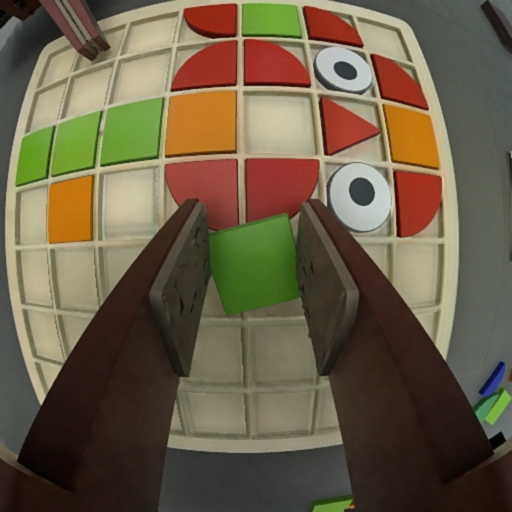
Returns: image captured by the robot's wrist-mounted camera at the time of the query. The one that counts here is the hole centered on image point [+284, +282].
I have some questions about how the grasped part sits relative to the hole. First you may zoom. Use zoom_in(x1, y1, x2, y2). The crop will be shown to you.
zoom_in(110, 140, 380, 410)
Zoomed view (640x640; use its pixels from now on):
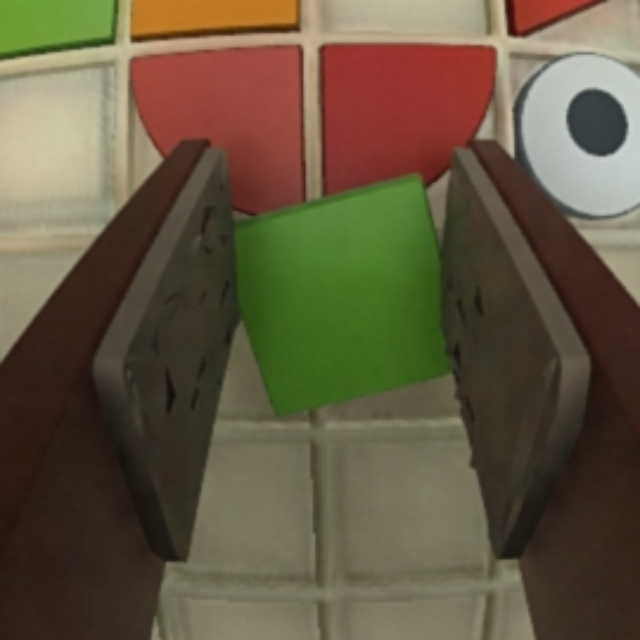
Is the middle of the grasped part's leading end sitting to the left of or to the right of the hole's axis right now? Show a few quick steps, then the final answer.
Leading end at (344, 294), hole at (413, 338)
Gap along the axis ≈ 6.7 mm
Pushed straight in, it lands at (343, 290)
Its miss has a component of 70.2 px left
Scale that way ≈ 6.99 px/mm
Offset = 70.2 / 6.99 = 10.0 mm
Answer: left
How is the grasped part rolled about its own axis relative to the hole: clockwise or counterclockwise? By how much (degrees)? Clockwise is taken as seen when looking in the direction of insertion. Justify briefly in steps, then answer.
Across its leading end, its midline runs from (249, 319) to (440, 269)
Matched to the hole, that would run from (245, 295) to (443, 292)
So it's rolled about 14° counterclockwise
Answer: counterclockwise, 14 degrees
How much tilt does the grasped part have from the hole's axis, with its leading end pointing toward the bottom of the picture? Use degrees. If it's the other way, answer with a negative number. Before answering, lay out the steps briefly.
Leading end at (344, 294)
10 mm back along its center line: (345, 319)
If it were straight, that would be at (345, 302)
The difference has a component of 16.7 px toward the bottom of the picture
At about 8.69 px/mm, that's 16.7 / 8.69 = 1.9 mm
Its tail end leans asin(1.9 / 10) = 11° that way, so its leading end points toward the top of the picture
Answer: -11
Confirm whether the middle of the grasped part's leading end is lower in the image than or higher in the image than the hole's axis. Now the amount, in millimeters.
higher, 7.0 mm
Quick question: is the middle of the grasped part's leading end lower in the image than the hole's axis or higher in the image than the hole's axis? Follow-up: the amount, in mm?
higher, 7.0 mm
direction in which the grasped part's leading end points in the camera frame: [-0.02, -0.25, 0.97]
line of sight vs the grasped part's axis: 17 degrees
